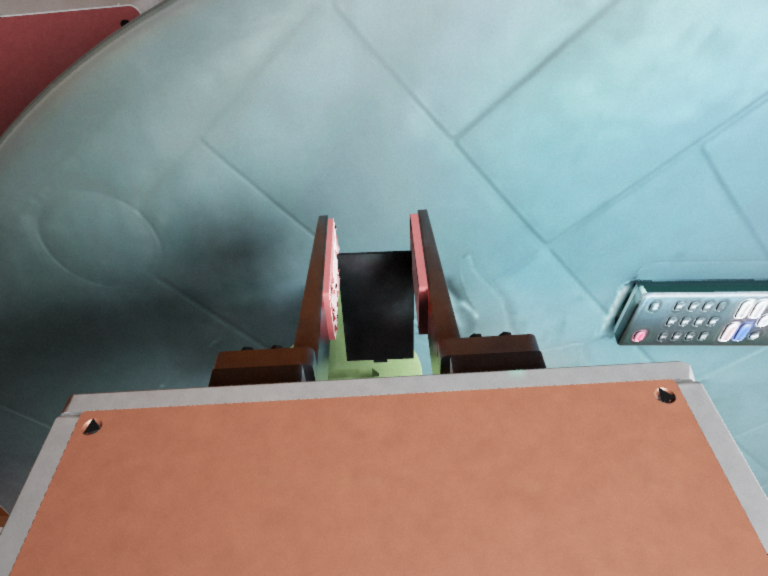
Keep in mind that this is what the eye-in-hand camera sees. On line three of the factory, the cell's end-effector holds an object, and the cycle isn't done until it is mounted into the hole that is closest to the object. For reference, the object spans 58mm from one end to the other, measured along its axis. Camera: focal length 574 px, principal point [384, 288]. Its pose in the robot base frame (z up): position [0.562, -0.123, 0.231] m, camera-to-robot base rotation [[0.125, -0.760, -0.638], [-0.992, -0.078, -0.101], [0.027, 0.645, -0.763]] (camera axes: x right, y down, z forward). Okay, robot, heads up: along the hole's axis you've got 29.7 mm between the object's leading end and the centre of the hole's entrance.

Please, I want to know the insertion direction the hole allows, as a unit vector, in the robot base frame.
[-0.99, -0.15, 0.00]
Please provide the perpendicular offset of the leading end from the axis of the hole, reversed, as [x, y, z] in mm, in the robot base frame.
[-2.5, 16.3, -20.0]
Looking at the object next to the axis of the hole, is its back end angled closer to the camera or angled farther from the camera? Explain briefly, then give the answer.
If it were straight, the object would be seen about 43° from end-on
It's seen about 45° from end-on
Its back end leans 45 - 43 = 2° farther from the camera, so its leading end points closer to the camera
Answer: Farther
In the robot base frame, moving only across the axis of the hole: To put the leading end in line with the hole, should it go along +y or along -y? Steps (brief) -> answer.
Move right ≈ -15.3 mm, along [0.15, -0.99, -0.06]
Move farther from the camera ≈ 20.9 mm, along [-0.01, 0.06, -1.00]
y: -15.3 × -0.99 + 20.9 × 0.06 = 16.4 mm
Answer: +y
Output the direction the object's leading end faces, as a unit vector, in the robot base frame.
[-0.99, -0.15, 0.05]
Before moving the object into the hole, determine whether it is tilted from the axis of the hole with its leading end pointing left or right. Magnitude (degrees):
0 degrees
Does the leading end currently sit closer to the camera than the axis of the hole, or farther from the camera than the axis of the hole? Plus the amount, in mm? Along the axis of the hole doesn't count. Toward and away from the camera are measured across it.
Closer, 20.9 mm
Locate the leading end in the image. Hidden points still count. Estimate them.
[380, 361]
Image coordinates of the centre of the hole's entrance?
[348, 373]
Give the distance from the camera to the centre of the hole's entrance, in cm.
28.7 cm
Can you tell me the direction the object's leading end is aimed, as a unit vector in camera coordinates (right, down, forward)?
[0.03, 0.79, 0.61]
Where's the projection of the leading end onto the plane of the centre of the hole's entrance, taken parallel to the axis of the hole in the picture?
[382, 404]
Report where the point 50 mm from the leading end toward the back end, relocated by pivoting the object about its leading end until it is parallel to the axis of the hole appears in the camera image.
[376, 270]
